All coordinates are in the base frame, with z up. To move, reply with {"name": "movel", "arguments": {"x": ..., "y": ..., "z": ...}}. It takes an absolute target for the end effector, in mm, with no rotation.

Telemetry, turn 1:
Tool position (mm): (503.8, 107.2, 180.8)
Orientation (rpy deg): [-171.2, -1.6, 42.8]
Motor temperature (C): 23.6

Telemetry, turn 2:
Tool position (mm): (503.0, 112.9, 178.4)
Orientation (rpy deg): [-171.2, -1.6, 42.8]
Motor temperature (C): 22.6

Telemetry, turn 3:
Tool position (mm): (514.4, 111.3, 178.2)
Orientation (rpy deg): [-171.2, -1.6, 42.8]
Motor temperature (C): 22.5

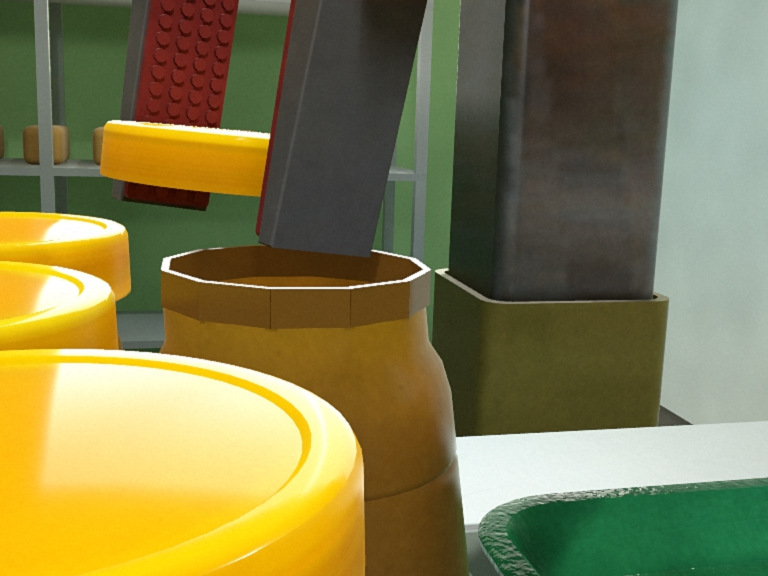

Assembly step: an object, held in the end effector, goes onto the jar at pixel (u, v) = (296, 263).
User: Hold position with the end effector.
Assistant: {"name": "movel", "arguments": {"x": 514.4, "y": 111.3, "z": 178.2}}
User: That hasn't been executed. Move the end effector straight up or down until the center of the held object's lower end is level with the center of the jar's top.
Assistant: {"name": "movel", "arguments": {"x": 514.4, "y": 111.3, "z": 165.0}}
